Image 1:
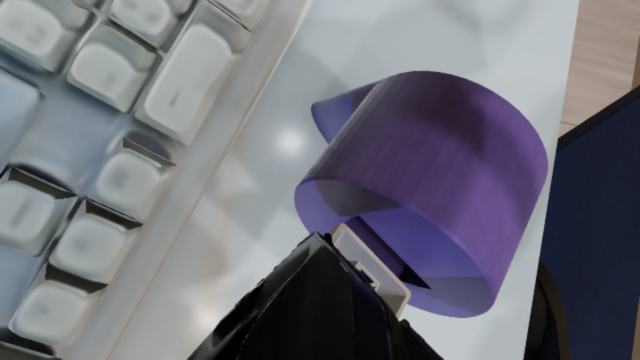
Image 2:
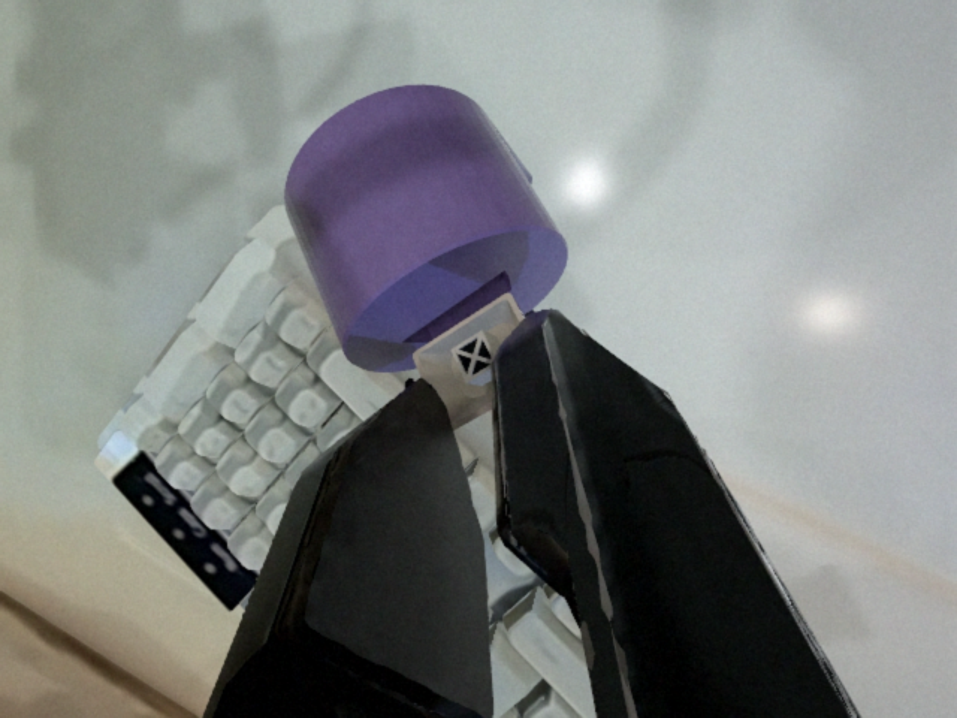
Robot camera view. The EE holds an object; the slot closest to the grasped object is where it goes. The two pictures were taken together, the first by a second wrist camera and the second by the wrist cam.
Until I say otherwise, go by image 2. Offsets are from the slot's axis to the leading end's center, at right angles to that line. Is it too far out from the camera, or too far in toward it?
Too far out from the camera, 3 mm.
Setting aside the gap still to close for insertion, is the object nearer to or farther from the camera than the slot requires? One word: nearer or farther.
farther
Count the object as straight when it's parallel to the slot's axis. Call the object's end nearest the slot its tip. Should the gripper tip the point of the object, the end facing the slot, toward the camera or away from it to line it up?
Toward the camera
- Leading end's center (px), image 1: (366, 258)
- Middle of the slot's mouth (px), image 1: (382, 253)
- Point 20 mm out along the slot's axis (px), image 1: (334, 335)
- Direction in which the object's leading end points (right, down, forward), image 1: [0.53, -0.70, 0.48]
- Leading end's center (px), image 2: (468, 328)
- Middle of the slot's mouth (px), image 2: (462, 312)
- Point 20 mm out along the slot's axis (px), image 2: (508, 402)
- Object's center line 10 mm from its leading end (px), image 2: (488, 371)
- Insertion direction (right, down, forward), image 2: [-0.43, -0.85, 0.29]
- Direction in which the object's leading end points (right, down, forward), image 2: [-0.40, -0.86, 0.32]
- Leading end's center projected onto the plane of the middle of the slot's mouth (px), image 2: (463, 318)
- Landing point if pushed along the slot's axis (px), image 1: (371, 250)
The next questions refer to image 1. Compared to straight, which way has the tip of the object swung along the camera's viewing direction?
Away from the camera
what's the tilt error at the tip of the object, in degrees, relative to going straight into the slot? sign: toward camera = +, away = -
-3°
